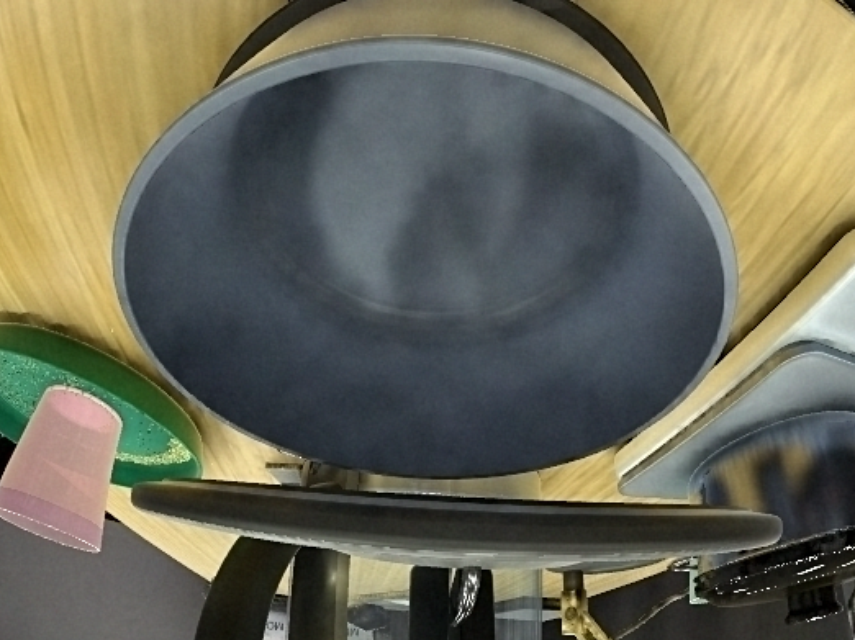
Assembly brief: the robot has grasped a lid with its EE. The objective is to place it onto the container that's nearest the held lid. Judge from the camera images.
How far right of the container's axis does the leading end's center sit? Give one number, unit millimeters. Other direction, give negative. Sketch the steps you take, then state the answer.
Leading end at [456, 514], container at [417, 365]
Gap along the axis ≈ 24.5 mm
Pushed straight on, it lands at [458, 409]
Its miss has a component of 43.3 px right
Scale that way ≈ 4.78 px/mm
Offset = 43.3 / 4.78 = 9.1 mm
Answer: 9.1
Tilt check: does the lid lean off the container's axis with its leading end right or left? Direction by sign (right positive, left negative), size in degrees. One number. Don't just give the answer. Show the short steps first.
Leading end at [456, 514]
20 mm back along its center line: [450, 611]
If it were straight, that would be at [453, 612]
The difference has a component of 1.5 px left
At about 5.13 px/mm, that's 1.5 / 5.13 = 0.3 mm
Its rear end leans asin(0.3 / 20) = 1° that way, so its leading end points right
Answer: 1
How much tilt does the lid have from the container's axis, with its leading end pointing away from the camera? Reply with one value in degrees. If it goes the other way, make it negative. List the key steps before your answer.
If it were straight, the lid would be seen about 73° from end-on
It's seen about 88° from end-on
Its rear end leans 88 - 73 = 15° away from the camera, so its leading end points towards the camera
Answer: -15
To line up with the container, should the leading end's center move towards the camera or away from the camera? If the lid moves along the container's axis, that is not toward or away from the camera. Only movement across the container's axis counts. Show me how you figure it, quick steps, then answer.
Leading end at [456, 514], container at [417, 365]
Gap along the axis ≈ 24.5 mm
Pushed straight on, it lands at [458, 409]
Its miss has a component of 42.1 px away from the camera
Scale that way ≈ 2.52 px/mm
Offset = 42.1 / 2.52 = 16.7 mm
Answer: Towards
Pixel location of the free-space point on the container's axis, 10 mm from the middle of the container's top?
[414, 409]
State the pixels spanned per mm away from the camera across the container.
2.9
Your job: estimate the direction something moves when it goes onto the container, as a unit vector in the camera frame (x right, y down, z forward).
[0.02, -0.85, 0.52]
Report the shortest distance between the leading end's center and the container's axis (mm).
19.0 mm
